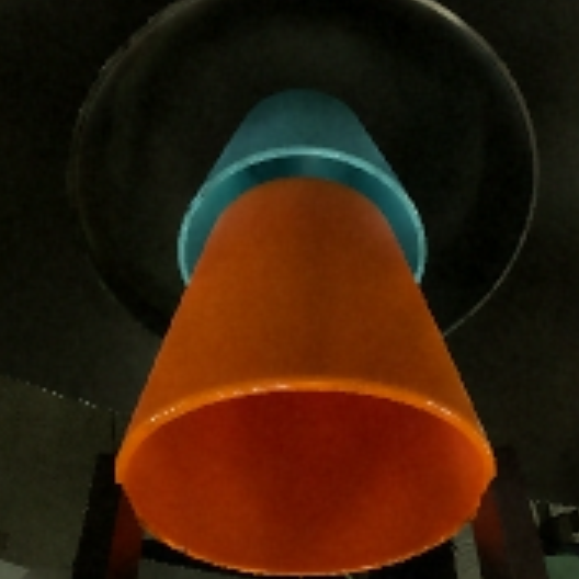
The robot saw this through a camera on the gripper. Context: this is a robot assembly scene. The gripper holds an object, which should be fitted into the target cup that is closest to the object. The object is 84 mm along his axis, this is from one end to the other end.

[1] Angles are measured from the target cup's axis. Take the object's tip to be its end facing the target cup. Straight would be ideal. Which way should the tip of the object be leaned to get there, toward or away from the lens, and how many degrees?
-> Away from the lens, 3°
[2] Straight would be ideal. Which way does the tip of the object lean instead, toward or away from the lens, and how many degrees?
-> Toward the lens, 3°
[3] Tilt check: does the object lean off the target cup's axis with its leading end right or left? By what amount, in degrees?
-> 0°
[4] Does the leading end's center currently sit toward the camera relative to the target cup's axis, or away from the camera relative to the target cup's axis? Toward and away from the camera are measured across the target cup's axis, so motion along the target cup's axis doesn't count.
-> Toward
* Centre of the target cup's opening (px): (302, 262)
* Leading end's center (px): (301, 253)
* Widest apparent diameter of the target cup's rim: 234 px
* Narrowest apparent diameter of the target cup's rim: 191 px
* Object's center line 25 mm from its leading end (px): (302, 310)
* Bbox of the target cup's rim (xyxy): [185, 156, 418, 347]
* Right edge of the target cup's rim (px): (419, 260)
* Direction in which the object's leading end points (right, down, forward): [-0.04, -0.64, 0.77]
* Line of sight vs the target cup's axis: 35°
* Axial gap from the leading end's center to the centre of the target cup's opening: 6.1 mm
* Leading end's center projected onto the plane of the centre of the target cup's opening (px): (301, 241)
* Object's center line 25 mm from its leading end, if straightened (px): (302, 306)
